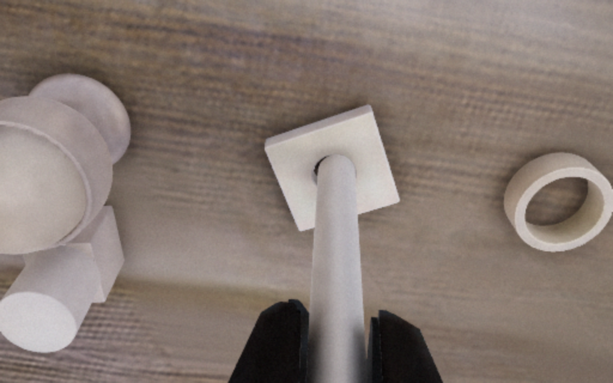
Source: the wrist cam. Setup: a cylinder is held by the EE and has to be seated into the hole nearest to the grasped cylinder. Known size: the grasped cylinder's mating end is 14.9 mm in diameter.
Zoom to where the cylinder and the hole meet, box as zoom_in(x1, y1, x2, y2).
zoom_in(240, 120, 380, 260)
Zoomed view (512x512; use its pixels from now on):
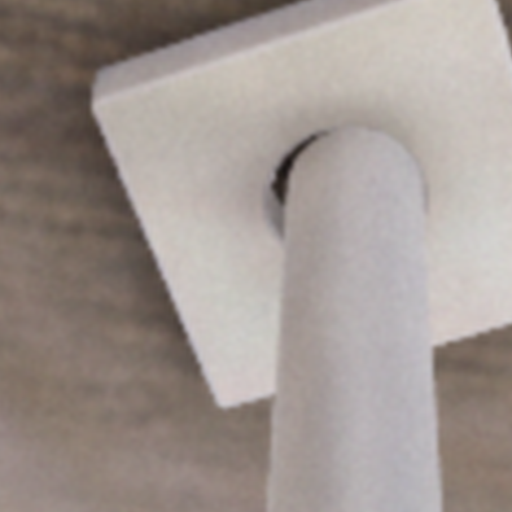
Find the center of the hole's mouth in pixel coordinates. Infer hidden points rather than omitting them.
(345, 200)
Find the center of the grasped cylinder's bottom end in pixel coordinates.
(354, 187)
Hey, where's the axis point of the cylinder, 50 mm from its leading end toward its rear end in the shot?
(361, 443)
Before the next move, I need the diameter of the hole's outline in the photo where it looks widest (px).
153 px
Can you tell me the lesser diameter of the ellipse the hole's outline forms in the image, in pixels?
136 px
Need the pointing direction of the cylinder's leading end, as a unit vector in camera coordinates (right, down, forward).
[0.03, -0.49, 0.87]
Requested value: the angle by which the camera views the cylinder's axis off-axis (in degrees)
27.1 degrees
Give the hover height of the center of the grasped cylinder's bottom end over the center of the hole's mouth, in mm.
3 mm
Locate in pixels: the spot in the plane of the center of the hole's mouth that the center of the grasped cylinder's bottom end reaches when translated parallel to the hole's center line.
(352, 174)
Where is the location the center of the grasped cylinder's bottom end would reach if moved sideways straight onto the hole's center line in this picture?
(347, 214)
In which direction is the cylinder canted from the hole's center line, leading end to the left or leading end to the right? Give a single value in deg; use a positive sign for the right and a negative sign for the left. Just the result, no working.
2.4
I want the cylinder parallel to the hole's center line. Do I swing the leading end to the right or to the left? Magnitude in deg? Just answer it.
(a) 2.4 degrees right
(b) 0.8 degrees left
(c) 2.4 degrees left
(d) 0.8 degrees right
c
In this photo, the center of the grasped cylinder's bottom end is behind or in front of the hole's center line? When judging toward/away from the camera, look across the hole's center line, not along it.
in front
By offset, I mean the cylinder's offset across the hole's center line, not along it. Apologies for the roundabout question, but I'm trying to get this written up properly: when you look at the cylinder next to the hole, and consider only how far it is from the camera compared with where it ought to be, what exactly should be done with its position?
Move it farther from the camera
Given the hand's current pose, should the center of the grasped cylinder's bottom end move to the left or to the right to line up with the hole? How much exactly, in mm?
left, 1 mm
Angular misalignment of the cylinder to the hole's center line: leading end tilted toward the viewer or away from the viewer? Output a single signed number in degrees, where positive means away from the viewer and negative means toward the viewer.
-0.4
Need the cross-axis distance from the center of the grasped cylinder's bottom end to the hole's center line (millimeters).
3 mm
